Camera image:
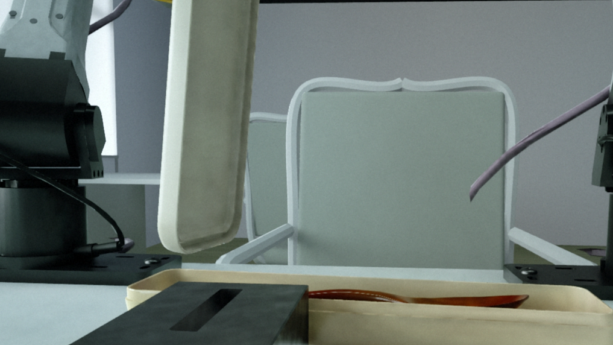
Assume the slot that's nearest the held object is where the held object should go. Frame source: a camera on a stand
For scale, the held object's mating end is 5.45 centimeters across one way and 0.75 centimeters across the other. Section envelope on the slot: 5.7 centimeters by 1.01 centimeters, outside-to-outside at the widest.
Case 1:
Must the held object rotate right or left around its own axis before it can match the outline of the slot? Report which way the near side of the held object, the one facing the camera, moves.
Right
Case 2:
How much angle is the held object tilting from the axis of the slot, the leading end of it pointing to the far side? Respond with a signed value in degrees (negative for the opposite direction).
1
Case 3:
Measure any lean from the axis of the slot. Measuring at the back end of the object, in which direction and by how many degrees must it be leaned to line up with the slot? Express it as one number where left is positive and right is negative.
+5°
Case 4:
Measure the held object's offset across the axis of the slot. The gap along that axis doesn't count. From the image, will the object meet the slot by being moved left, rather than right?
No
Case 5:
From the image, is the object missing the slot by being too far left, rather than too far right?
Yes
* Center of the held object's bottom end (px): (202, 246)
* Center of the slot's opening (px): (210, 306)
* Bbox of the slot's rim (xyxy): [166, 288, 243, 331]
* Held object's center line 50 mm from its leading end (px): (213, 114)
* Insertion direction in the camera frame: [-0.01, 1.00, 0.08]
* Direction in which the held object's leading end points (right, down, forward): [-0.10, 0.99, 0.08]
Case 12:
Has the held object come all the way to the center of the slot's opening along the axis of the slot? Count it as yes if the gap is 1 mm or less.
No
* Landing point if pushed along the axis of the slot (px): (203, 306)
